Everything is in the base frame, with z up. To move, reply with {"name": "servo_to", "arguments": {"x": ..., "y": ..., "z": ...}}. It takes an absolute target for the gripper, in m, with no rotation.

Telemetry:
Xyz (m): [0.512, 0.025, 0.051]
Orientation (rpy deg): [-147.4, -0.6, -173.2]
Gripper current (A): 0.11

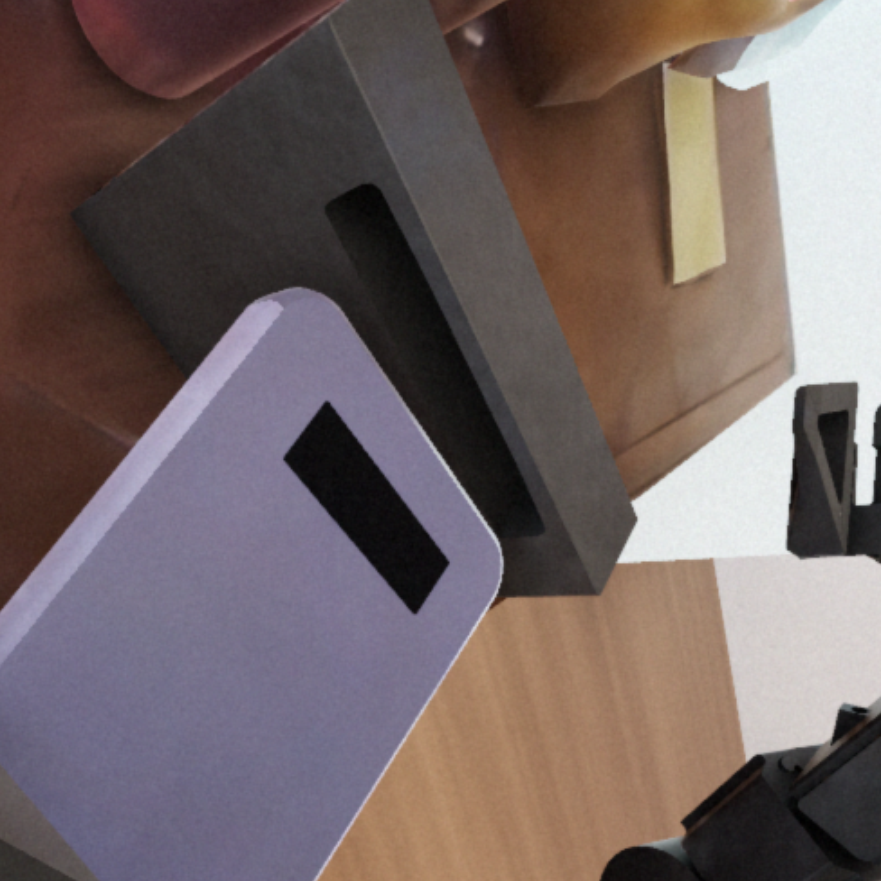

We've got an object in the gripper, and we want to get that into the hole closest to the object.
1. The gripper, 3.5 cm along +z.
{"name": "servo_to", "arguments": {"x": 0.512, "y": 0.025, "z": 0.086}}

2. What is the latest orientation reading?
[-147.4, -0.6, -173.2]
